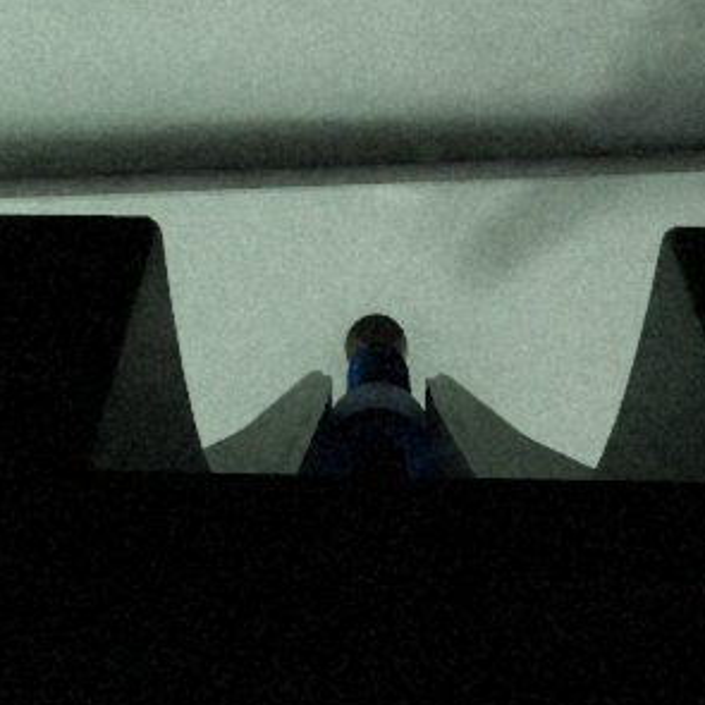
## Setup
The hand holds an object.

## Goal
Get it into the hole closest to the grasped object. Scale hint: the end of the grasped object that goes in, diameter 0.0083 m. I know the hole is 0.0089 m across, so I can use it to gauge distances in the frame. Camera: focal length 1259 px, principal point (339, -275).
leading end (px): (378, 375)
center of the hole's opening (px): (376, 347)
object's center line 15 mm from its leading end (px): (377, 420)
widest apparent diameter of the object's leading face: 67 px
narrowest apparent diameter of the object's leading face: 62 px
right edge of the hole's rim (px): (407, 349)
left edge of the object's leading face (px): (346, 373)
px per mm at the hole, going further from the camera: 7.3
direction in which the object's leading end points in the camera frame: [0.04, 0.15, 0.99]
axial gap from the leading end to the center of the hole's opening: 17.6 mm
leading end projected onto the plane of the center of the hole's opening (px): (379, 331)
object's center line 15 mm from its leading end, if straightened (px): (376, 419)
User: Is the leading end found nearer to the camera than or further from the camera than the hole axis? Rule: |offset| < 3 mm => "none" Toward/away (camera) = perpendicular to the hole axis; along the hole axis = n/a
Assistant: none
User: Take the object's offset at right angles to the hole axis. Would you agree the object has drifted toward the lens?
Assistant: Yes
